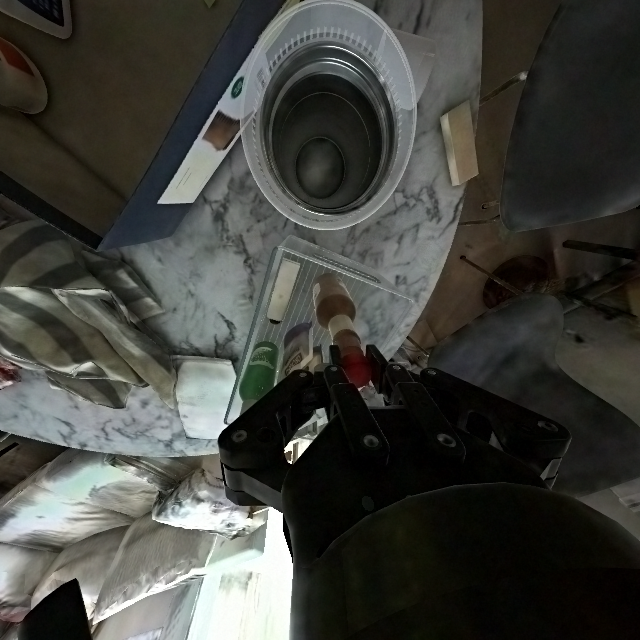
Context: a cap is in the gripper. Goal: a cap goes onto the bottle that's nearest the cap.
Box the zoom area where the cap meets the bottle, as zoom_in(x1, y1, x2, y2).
zoom_in(300, 320, 400, 420)
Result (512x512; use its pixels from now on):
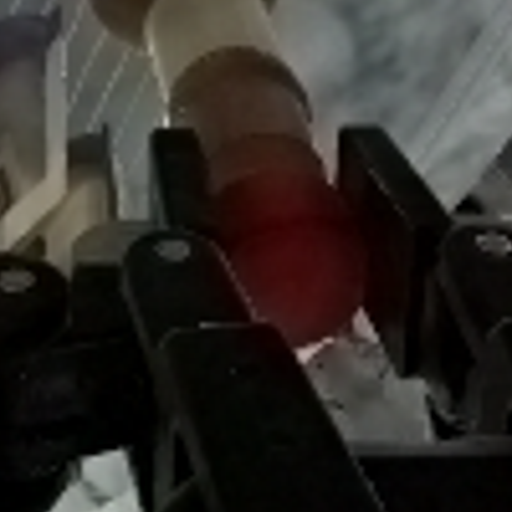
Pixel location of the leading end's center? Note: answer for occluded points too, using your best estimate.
(271, 234)
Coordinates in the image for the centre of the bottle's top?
(259, 188)
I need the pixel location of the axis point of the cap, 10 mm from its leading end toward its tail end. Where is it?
(282, 278)
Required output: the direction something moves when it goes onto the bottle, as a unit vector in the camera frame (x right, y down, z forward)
[-0.06, -0.47, 0.88]
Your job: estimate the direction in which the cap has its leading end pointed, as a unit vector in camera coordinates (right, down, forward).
[-0.02, -0.45, 0.89]
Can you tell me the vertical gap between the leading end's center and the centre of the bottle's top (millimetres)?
14.5
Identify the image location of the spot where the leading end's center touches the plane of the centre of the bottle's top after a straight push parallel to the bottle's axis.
(253, 176)
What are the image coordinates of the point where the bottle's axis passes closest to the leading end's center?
(277, 247)
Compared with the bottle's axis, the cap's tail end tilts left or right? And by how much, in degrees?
2 degrees left
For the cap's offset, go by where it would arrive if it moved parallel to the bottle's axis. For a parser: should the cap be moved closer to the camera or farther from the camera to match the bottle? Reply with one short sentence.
It should be moved farther from the camera.
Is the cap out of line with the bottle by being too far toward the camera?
Yes
